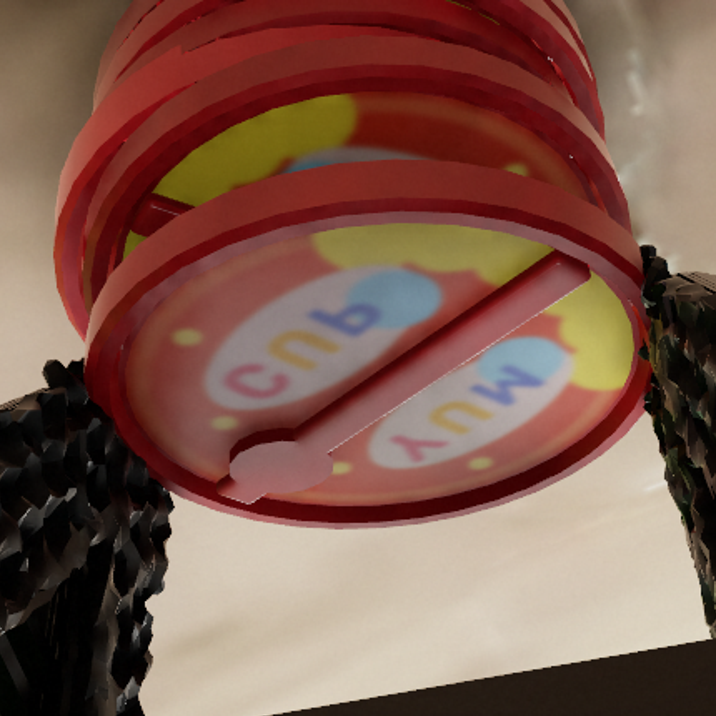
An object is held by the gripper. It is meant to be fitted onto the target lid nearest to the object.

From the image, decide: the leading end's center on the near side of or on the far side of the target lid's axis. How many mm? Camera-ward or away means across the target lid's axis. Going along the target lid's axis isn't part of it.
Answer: Far side, 0.1 mm
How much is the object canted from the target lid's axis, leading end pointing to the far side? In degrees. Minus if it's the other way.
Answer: -6
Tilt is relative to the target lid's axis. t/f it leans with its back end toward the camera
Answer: false
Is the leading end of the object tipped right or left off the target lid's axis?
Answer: Right
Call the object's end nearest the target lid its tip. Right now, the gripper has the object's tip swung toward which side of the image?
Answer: Right
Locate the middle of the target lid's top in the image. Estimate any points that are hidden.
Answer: x=368, y=292
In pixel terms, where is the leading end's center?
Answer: x=384, y=355
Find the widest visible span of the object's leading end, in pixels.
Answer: 577 px
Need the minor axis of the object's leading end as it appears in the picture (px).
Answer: 331 px
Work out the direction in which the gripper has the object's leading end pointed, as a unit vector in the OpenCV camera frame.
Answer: [-0.13, -0.82, 0.56]
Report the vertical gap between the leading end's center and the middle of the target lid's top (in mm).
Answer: 7.8 mm
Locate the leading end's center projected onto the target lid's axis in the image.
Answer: x=379, y=355
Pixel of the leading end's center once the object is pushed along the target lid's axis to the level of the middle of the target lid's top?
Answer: x=373, y=292
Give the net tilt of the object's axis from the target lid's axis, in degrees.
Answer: 7°
